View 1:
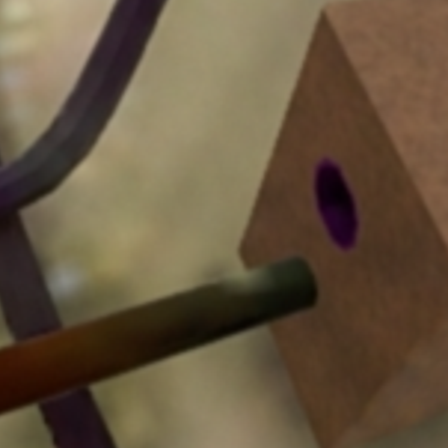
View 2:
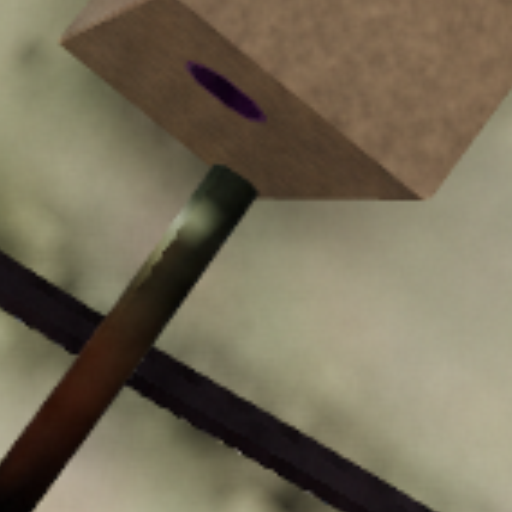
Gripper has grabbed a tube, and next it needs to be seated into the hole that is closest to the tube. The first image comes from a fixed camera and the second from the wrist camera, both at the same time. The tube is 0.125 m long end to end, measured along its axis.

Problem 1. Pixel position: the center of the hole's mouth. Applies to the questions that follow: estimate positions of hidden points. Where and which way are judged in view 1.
(335, 204)
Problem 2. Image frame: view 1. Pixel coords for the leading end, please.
(306, 281)
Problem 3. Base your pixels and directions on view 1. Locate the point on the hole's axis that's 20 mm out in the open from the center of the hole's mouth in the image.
(130, 257)
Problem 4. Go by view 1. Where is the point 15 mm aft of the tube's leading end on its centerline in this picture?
(146, 328)
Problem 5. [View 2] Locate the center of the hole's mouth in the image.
(225, 92)
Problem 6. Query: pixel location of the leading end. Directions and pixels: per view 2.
(237, 178)
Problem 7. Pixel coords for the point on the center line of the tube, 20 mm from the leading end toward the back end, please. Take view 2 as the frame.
(109, 347)
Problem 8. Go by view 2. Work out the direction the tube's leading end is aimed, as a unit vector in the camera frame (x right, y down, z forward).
[0.62, -0.77, 0.16]
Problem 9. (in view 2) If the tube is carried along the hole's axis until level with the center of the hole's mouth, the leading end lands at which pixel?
(271, 134)
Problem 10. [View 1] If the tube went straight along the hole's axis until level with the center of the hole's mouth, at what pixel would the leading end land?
(357, 266)
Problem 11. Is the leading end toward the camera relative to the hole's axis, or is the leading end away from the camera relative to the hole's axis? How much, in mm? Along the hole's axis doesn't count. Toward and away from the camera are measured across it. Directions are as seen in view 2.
2.7 mm away
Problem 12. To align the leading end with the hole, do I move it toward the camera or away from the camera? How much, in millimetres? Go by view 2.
2.7 mm toward
